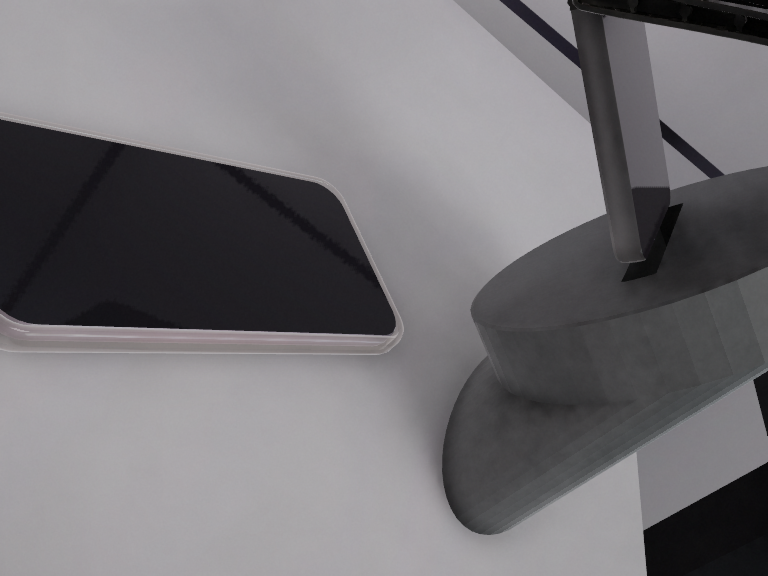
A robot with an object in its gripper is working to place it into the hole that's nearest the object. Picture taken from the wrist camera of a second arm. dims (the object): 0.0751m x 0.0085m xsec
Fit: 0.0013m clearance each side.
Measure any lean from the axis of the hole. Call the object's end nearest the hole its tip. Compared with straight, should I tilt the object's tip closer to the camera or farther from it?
Closer to the camera.

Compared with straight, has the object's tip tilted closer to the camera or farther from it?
Farther from the camera.

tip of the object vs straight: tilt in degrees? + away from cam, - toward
+2°

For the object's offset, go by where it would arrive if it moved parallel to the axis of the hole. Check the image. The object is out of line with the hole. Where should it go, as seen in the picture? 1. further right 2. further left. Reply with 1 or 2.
1

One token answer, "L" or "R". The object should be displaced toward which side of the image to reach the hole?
R

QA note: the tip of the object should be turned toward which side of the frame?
Right

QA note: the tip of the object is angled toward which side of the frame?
Left

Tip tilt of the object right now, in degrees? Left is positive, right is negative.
+10°
